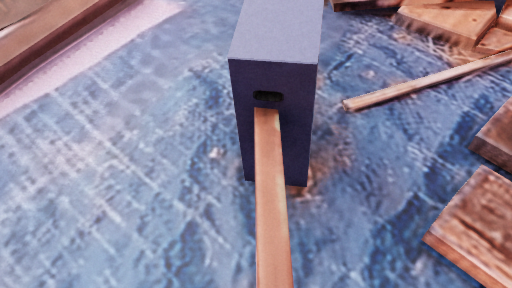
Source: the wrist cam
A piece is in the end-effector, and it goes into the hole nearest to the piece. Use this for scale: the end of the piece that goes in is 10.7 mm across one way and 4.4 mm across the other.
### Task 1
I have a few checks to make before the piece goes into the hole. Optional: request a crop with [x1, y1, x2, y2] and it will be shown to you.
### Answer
[200, 70, 330, 200]
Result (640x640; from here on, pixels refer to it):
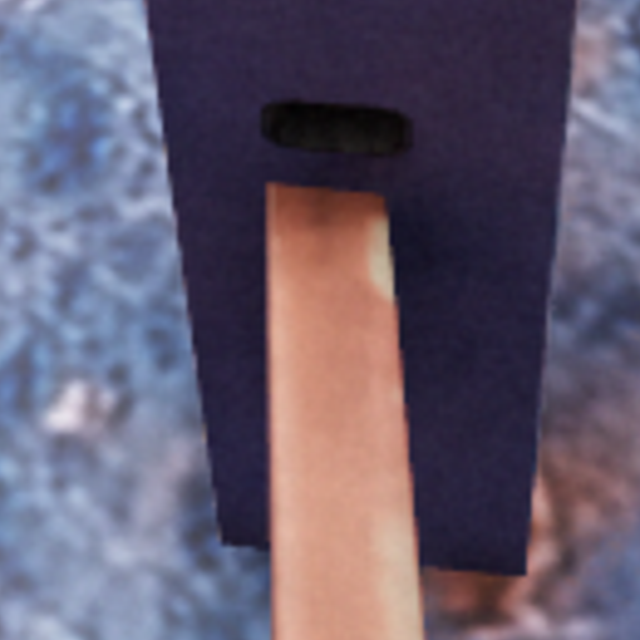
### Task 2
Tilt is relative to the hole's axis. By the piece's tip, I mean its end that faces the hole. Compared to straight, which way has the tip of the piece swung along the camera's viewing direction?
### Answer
Away from the camera
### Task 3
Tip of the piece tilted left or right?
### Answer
Left
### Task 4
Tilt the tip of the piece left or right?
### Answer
Right
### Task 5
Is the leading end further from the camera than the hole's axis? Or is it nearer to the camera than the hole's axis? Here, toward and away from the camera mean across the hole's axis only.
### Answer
further
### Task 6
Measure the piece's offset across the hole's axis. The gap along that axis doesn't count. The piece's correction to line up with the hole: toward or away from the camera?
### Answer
Toward
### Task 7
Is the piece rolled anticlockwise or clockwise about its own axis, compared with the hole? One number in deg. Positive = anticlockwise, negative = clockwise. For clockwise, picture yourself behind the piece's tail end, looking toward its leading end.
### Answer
-12
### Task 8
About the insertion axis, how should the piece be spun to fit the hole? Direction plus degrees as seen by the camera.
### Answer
CCW 12°
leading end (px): (325,191)
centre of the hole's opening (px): (335,128)
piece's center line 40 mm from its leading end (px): (338,568)
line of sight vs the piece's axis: 44°
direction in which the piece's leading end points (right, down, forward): [-0.01, -0.76, 0.65]
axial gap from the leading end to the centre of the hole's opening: 2.0 mm
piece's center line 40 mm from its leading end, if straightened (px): (250,582)
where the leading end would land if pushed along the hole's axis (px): (329,175)
